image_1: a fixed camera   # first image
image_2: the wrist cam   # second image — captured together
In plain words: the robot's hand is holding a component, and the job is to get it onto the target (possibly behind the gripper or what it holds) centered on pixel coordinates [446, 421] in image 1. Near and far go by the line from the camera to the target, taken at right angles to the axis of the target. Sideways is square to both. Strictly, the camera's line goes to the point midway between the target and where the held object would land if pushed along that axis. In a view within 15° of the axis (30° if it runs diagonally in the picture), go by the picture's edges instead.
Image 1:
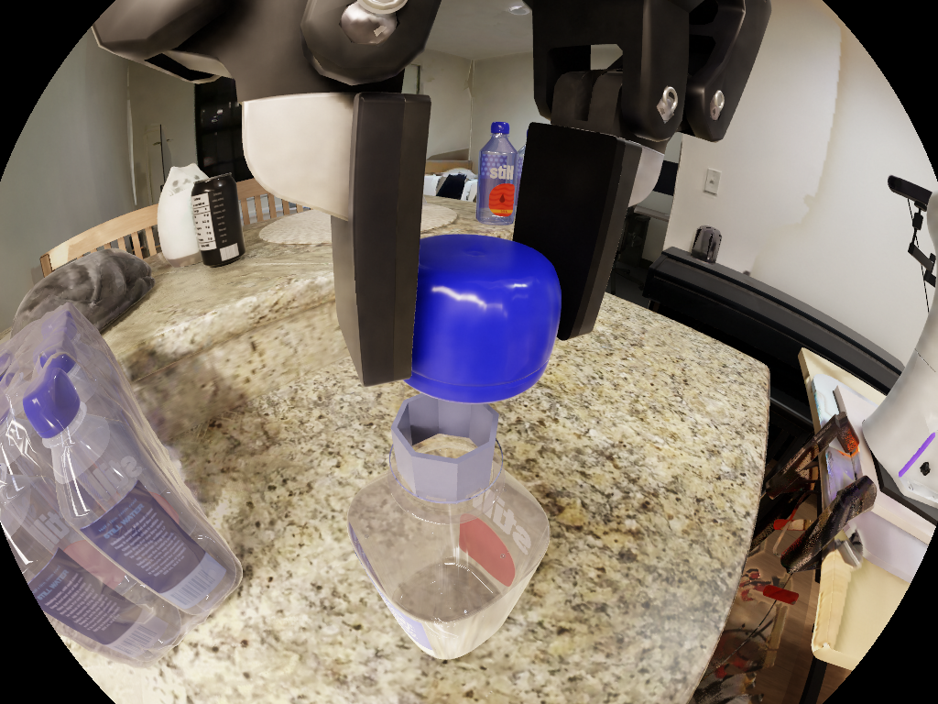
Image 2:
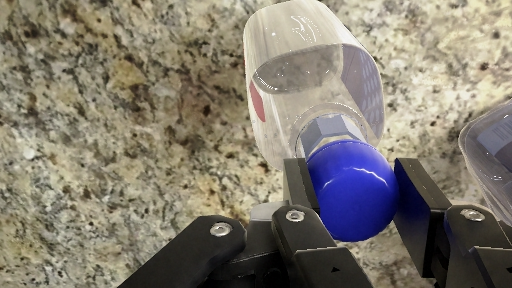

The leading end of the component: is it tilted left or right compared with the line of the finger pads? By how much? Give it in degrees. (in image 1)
0°
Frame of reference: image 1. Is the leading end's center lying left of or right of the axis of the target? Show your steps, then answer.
Leading end at (467,353), target at (446,421)
Gap along the axis ≈ 21.8 mm
Pushed straight on, it lands at (463,431)
Its miss has a component of 17.5 px right
Scale that way ≈ 4.21 px/mm
Offset = 17.5 / 4.21 = 4.2 mm
Final answer: right
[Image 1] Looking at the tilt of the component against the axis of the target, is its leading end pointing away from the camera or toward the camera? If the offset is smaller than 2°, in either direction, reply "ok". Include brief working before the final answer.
If it were straight, the component would be seen about 57° from end-on
It's seen about 56° from end-on
Its back end leans 57 - 56 = 1° toward the camera, so its leading end points away from the camera
Final answer: ok
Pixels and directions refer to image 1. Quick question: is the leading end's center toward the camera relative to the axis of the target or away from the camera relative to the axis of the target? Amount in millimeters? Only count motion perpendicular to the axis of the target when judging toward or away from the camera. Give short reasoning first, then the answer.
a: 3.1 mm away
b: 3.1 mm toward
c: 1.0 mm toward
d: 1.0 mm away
Image 1: leading end at (467,353), target at (446,421)
Image 2: leading end at (343,178), target at (337,161)
Let g be the gap along the axis, d the offset away from image 1's camera, and s the offset to the right in image 1
s ≈ 4.1 mm
In image 1 it looks 13.2 mm out along the axis: 0.71 g + 0.7 d - 0.02 s = 13.2
In image 2 it looks -0.2 mm across the axis (right is positive): -0.77 d - 0.64 s = -0.2
Solving: g = 21.8 mm, d = -3.1 mm
Final answer: b
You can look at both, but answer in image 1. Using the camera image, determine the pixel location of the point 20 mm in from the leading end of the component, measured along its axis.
(475,254)
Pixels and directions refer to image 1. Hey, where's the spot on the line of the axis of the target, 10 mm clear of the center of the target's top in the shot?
(446,388)
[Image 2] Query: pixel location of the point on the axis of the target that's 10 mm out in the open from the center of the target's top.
(342,173)
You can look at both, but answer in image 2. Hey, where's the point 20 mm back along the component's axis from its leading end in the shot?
(354,207)
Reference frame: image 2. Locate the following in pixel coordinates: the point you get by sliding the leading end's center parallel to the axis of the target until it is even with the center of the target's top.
(332,150)
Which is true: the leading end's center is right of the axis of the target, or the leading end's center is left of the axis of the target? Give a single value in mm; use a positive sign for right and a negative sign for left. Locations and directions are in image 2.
-0.2
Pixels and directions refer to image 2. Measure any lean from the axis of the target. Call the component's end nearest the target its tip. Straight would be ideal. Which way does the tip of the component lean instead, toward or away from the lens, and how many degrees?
Away from the lens, 2°
